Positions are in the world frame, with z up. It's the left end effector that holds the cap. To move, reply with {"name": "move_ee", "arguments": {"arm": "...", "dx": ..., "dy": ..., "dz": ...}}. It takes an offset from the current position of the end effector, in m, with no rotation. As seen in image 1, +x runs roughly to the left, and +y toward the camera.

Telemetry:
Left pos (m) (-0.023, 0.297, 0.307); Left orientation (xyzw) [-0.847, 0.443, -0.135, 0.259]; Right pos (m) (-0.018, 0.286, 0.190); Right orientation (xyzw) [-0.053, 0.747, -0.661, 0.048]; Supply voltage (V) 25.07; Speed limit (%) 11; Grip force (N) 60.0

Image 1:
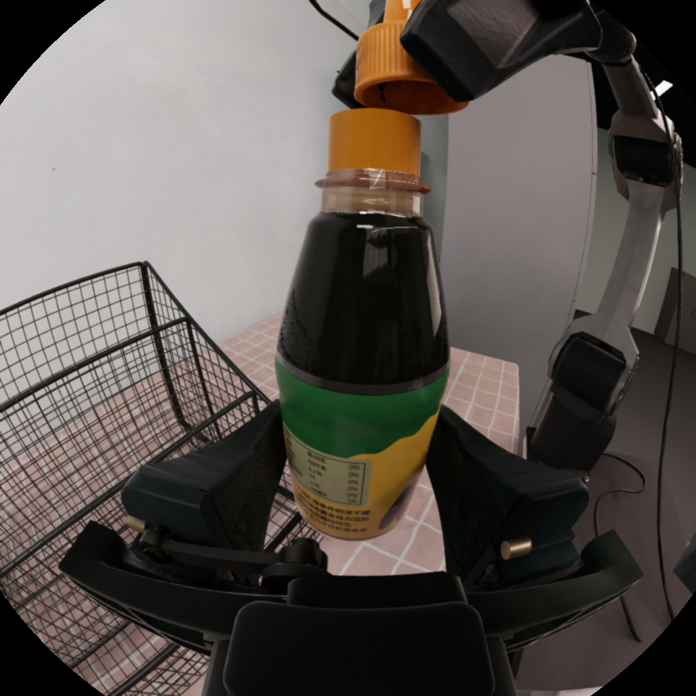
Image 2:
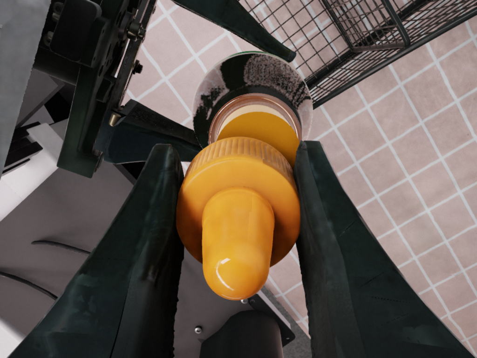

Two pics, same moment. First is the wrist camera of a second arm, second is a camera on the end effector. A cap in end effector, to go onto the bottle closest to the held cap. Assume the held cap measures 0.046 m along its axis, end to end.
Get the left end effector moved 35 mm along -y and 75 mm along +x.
{"name": "move_ee", "arguments": {"arm": "left", "dx": 0.075, "dy": -0.035, "dz": 0.000}}
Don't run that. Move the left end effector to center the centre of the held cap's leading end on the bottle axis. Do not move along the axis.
{"name": "move_ee", "arguments": {"arm": "left", "dx": 0.010, "dy": 0.000, "dz": 0.000}}
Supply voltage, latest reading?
25.07 V
